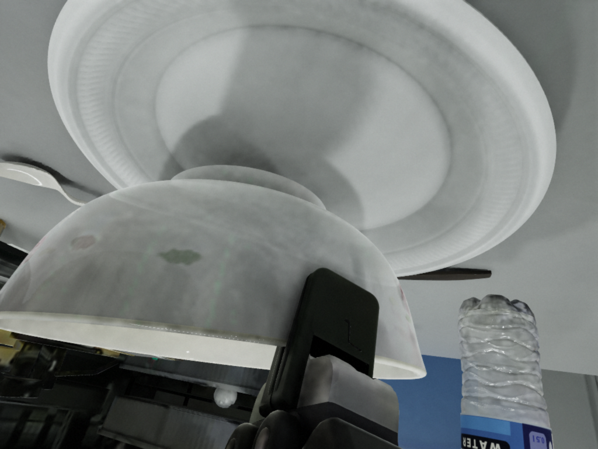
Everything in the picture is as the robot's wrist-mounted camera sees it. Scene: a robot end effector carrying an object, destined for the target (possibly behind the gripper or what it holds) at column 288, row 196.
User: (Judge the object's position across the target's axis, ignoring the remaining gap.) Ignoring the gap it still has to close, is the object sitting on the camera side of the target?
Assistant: No
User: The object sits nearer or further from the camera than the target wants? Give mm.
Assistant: Further, 16.4 mm.
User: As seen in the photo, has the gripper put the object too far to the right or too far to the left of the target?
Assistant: It has put it too far to the left.
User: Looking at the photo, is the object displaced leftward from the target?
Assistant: Yes
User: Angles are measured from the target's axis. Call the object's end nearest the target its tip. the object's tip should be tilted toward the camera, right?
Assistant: no
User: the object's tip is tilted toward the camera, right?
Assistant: yes
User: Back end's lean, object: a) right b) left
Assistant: a
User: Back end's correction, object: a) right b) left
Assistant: b
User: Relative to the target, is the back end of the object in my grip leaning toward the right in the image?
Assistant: Yes
